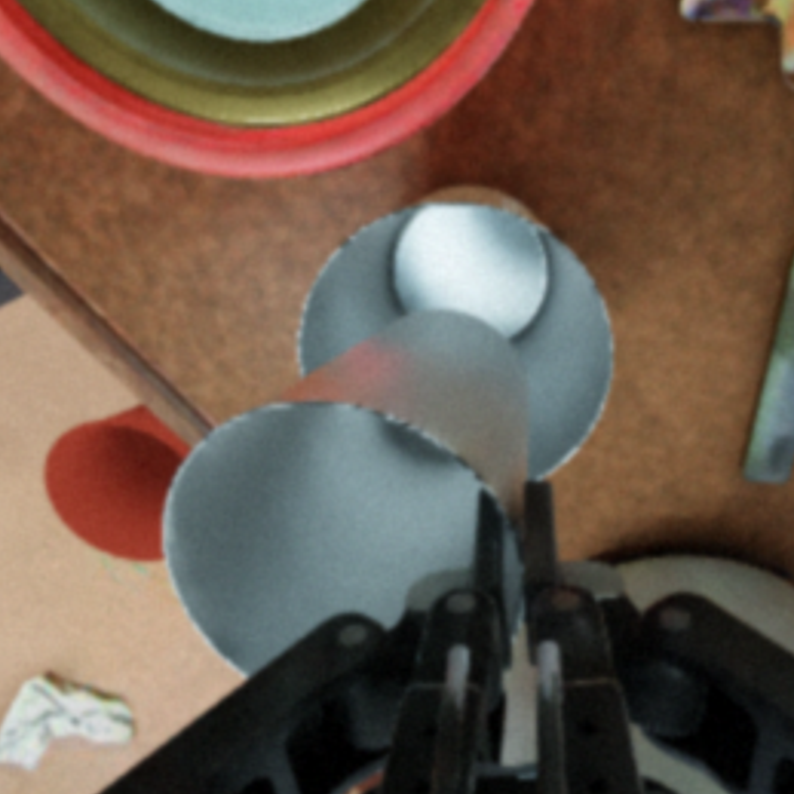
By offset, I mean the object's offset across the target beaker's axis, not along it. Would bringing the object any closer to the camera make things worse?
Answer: No
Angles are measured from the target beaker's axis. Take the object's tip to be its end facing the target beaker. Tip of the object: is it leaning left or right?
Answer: Right.
